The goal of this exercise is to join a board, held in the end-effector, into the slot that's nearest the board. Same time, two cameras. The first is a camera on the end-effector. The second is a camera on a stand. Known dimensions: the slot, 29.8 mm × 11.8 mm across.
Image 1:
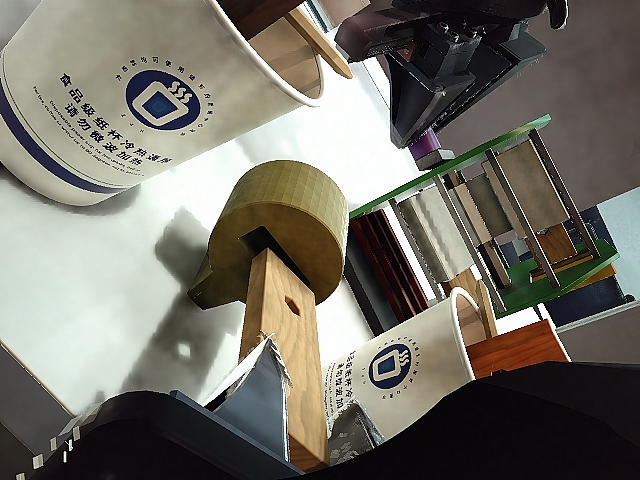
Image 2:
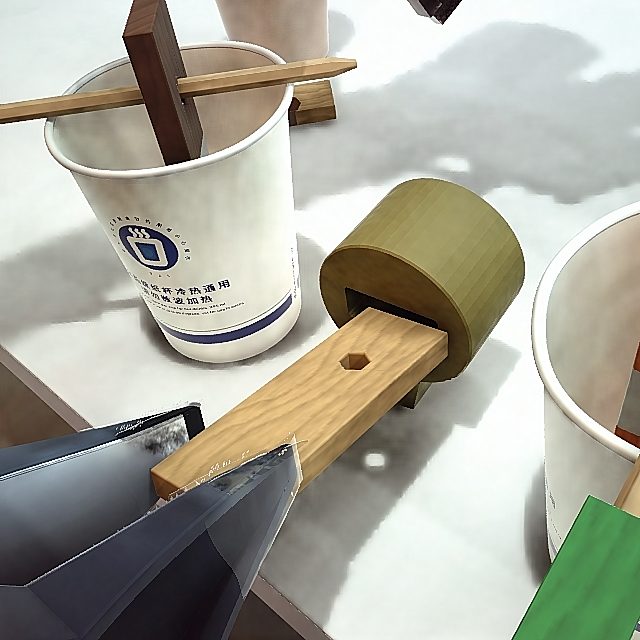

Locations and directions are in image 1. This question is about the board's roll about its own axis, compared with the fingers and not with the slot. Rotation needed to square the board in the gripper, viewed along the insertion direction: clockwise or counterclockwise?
Counterclockwise
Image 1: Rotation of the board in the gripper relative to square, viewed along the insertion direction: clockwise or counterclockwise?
Clockwise
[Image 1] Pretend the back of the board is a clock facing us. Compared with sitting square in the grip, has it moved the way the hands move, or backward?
It has moved the way the hands move, 7°.
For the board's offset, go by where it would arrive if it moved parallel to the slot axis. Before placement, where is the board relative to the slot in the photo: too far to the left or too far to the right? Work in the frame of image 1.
It's too far to the right.
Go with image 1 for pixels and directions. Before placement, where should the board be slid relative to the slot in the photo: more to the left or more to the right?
It should be slid more to the left.
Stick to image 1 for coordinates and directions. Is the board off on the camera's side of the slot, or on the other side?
the other side
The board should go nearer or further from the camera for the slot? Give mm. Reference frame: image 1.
Nearer, 4.4 mm.
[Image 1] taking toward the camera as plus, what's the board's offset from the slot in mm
-4.4 mm
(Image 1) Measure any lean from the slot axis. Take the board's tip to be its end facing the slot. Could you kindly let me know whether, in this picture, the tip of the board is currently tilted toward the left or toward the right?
The tip is tilted toward the left.
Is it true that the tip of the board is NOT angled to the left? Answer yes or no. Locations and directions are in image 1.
no
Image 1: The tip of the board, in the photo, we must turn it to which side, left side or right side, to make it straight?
right
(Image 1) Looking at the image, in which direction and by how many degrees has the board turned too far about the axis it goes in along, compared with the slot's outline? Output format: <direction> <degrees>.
counterclockwise 6
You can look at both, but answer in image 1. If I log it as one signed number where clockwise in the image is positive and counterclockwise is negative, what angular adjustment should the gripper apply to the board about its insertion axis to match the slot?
6°
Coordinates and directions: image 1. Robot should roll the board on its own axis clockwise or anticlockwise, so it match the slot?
clockwise
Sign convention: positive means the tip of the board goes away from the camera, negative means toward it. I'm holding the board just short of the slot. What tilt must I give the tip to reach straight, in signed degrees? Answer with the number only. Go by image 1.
-12
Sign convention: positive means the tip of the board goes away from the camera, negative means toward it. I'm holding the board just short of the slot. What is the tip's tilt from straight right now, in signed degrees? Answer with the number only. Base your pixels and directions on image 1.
12
